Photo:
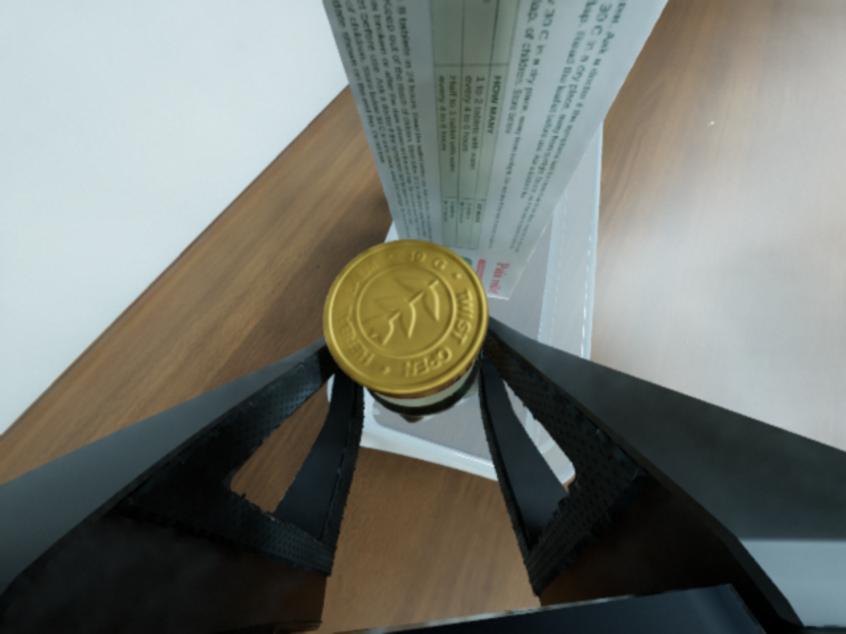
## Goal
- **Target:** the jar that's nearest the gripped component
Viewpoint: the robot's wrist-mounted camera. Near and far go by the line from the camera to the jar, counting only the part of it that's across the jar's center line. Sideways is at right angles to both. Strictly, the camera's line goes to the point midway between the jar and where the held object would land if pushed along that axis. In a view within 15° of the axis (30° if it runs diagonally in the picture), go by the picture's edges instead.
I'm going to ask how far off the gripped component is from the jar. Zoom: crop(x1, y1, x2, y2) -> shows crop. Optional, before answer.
crop(300, 210, 550, 460)
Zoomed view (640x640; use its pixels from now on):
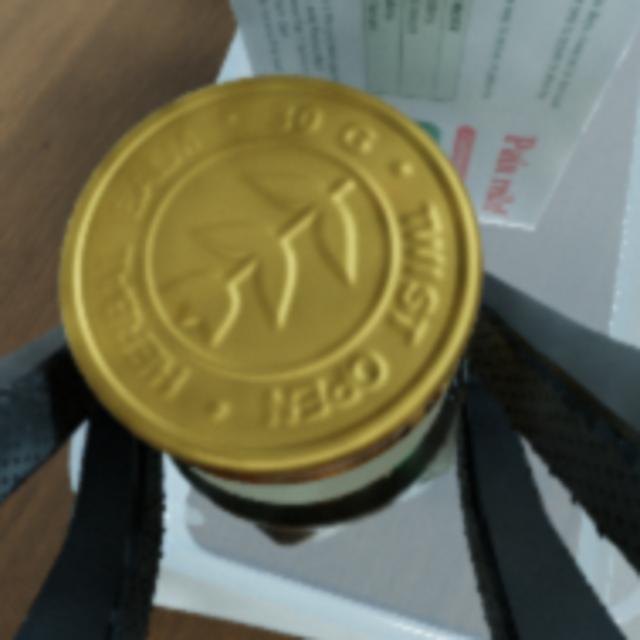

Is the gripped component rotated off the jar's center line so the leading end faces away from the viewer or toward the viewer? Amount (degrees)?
3° away

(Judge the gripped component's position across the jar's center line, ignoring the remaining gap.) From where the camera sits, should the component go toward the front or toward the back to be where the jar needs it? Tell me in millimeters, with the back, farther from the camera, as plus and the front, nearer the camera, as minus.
-4.0 mm

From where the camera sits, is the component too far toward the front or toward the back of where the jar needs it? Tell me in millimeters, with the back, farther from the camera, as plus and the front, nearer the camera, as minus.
+4.0 mm

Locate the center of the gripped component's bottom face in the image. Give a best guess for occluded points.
[278, 285]

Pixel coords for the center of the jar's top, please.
[293, 334]

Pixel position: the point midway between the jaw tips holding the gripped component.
[296, 296]

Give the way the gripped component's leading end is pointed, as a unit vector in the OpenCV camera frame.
[0.06, 0.34, 0.94]

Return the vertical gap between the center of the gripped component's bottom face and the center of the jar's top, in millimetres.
5.0

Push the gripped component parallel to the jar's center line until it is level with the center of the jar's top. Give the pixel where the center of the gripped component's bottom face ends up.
[285, 301]
